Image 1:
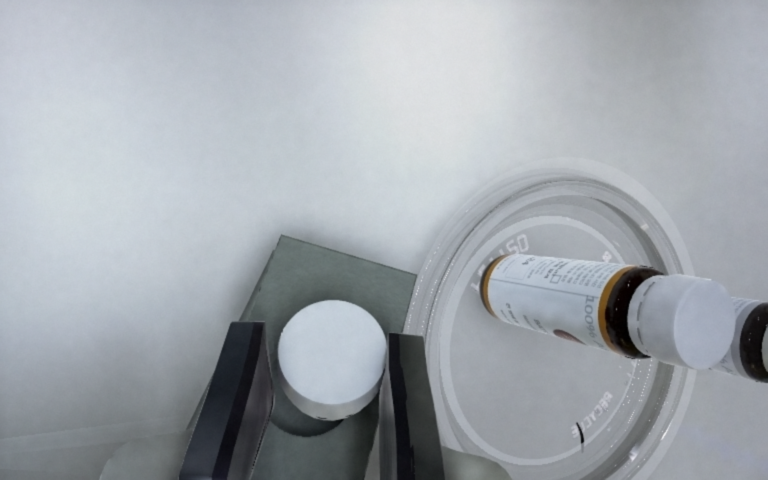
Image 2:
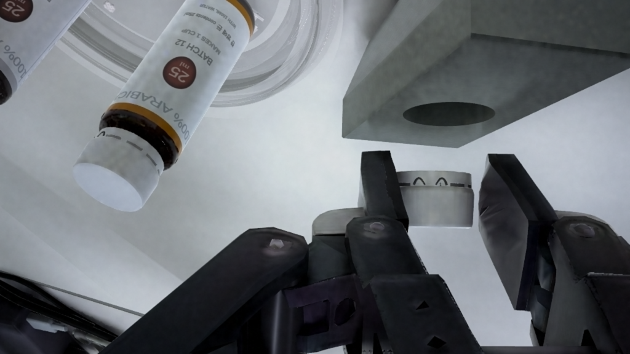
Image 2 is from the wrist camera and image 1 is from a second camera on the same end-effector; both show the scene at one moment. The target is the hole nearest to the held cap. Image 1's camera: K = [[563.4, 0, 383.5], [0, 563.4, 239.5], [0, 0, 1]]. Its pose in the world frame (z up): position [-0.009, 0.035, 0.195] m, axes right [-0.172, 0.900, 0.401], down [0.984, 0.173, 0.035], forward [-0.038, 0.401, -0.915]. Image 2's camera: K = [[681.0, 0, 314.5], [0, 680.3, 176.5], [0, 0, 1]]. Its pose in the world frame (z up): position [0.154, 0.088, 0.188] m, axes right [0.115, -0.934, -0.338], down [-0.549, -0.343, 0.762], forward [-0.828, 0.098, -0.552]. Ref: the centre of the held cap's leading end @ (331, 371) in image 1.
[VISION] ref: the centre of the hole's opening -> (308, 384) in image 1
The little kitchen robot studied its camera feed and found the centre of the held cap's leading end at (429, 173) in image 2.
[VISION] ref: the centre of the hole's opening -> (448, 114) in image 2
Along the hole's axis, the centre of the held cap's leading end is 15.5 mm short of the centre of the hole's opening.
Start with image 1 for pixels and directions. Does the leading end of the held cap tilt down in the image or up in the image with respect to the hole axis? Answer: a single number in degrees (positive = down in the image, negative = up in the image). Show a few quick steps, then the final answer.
Leading end at (331, 371)
10 mm back along its center line: (332, 355)
If it were straight, that would be at (333, 360)
The difference has a component of 5.2 px up in the image
At about 5.06 px/mm, that's 5.2 / 5.06 = 1.0 mm
Its back end leans asin(1.0 / 10) = 6° that way, so its leading end points down in the image
=> 6

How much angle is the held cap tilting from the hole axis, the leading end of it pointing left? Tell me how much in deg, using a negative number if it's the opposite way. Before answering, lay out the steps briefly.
Leading end at (331, 371)
10 mm back along its center line: (332, 355)
If it were straight, that would be at (333, 360)
The difference has a component of 0.6 px left
At about 5.09 px/mm, that's 0.6 / 5.09 = 0.1 mm
Its back end leans asin(0.1 / 10) = 1° that way, so its leading end points right
=> -1

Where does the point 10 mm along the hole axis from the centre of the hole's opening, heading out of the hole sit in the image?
(308, 376)

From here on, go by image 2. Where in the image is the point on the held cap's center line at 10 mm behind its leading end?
(429, 213)

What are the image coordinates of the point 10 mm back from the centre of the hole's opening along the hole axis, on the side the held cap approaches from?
(448, 153)

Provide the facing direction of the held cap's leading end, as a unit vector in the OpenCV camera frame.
[0.02, -1.00, 0.07]

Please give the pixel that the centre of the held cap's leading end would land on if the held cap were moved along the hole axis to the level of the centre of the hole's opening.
(429, 114)

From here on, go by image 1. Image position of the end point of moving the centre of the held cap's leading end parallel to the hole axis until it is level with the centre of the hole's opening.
(328, 384)
